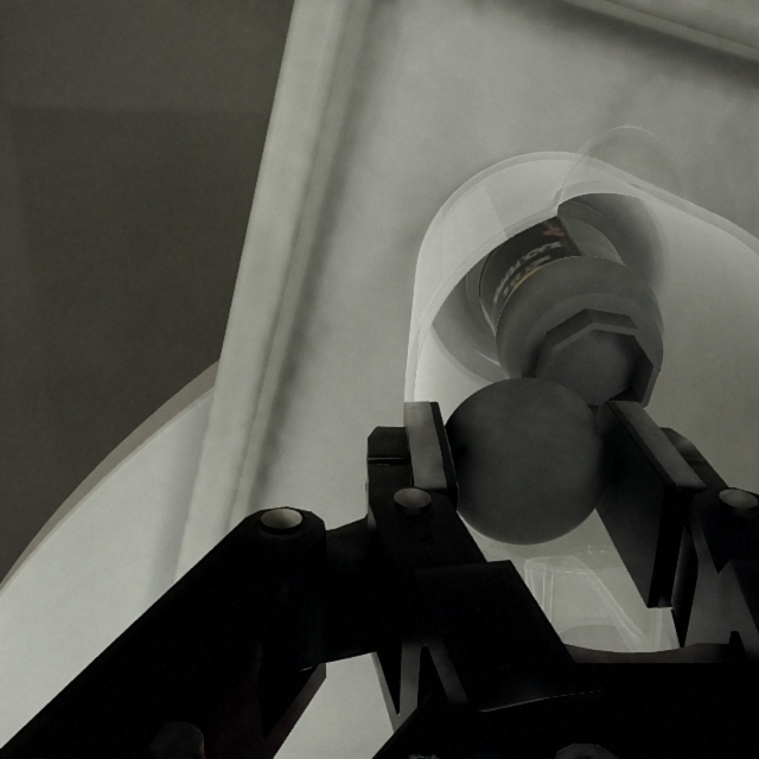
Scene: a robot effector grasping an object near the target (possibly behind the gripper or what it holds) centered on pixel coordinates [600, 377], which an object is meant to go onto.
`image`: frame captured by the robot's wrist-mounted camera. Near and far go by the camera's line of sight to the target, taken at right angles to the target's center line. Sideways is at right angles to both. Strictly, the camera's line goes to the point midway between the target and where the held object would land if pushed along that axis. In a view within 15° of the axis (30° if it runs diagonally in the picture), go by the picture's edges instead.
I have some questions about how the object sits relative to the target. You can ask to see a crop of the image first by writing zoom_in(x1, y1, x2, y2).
zoom_in(270, 180, 740, 650)
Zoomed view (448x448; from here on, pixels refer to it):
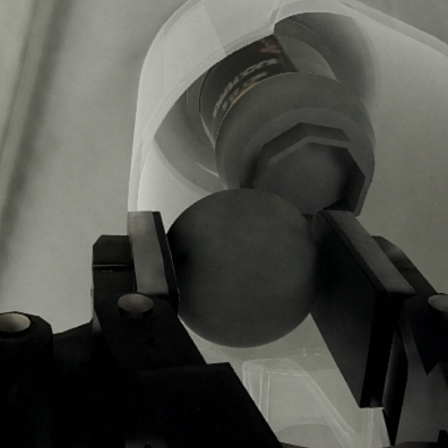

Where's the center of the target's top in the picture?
[315, 187]

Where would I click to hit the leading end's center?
[237, 260]

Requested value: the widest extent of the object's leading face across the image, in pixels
158 px

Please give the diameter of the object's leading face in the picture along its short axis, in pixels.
136 px

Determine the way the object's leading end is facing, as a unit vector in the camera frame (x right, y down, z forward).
[-0.03, -0.39, 0.92]

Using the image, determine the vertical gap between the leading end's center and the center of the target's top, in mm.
22 mm

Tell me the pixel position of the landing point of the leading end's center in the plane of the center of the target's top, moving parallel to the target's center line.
[222, 210]

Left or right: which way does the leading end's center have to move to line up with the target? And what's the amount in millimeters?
Right, 21 mm

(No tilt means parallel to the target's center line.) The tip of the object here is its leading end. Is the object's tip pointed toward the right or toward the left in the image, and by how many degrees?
Toward the left, 2°

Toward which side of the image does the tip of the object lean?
Left
